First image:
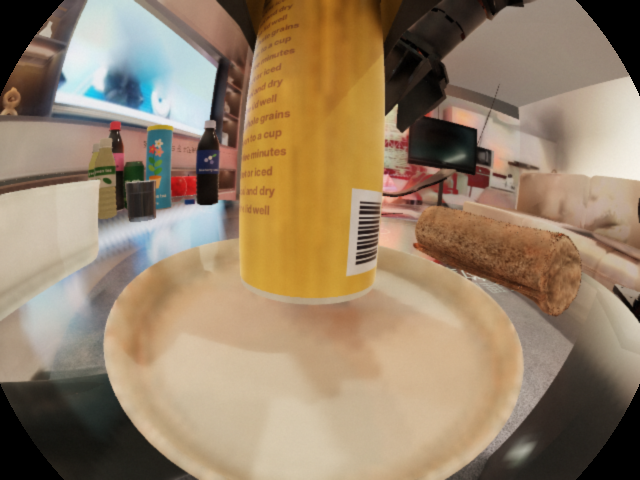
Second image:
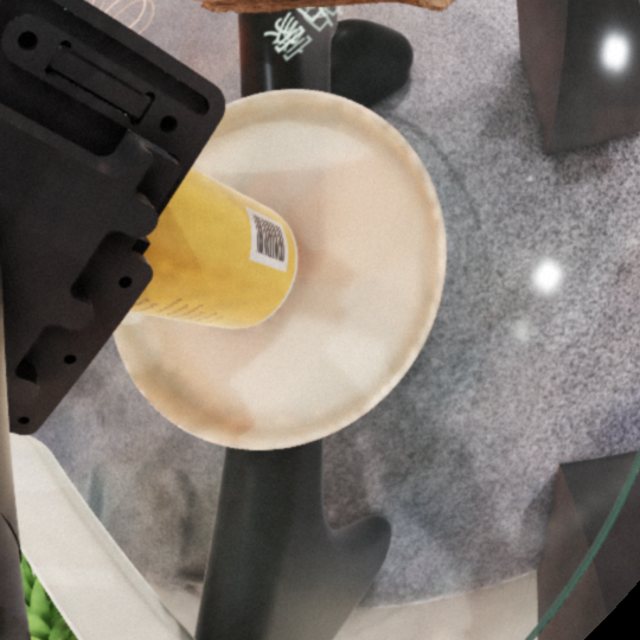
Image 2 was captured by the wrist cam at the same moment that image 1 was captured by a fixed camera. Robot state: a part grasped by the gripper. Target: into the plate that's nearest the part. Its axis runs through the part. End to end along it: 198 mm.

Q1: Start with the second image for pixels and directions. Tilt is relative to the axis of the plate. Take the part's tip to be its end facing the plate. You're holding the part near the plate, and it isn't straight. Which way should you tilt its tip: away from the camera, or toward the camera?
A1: away
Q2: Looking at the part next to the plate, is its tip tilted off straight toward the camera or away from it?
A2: Its tip is tilted off toward the camera.
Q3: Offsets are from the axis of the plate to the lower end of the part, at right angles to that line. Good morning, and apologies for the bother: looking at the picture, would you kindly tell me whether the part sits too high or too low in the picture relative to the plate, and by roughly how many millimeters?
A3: Too low, by 2.7 mm
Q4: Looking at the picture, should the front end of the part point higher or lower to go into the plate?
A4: higher
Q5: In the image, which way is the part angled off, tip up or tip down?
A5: Tip down
